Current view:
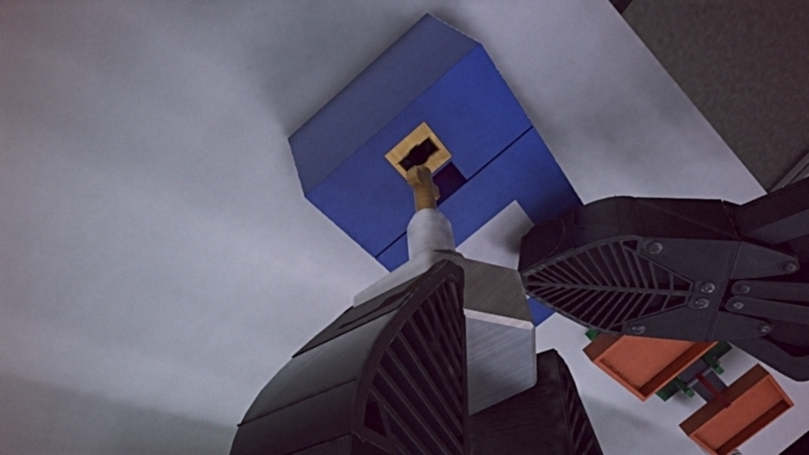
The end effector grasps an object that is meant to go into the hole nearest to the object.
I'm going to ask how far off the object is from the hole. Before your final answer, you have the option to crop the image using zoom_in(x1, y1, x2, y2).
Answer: zoom_in(320, 80, 490, 250)
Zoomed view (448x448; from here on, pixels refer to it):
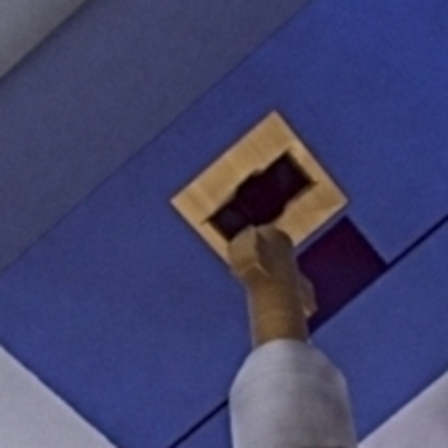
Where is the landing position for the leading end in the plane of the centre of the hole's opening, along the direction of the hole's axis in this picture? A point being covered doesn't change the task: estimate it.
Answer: (221, 174)
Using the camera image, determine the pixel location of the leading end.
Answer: (266, 234)
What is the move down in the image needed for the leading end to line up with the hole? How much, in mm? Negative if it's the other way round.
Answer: +4.5
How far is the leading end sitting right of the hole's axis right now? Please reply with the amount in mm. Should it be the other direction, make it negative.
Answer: -5.4
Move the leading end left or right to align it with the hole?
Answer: Right
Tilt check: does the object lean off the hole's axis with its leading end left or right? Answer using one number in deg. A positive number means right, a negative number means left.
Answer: +14
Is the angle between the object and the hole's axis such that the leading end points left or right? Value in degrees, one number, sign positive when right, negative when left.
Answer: +14
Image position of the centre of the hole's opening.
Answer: (261, 201)
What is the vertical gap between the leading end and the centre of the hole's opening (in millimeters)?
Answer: 18.0
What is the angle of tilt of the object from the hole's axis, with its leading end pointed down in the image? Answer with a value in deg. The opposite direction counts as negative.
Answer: -8
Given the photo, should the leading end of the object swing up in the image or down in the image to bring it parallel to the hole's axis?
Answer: Down
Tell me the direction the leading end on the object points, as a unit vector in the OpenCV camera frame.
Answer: [-0.05, -0.65, 0.76]
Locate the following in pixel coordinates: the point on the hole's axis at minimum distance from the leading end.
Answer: (308, 262)
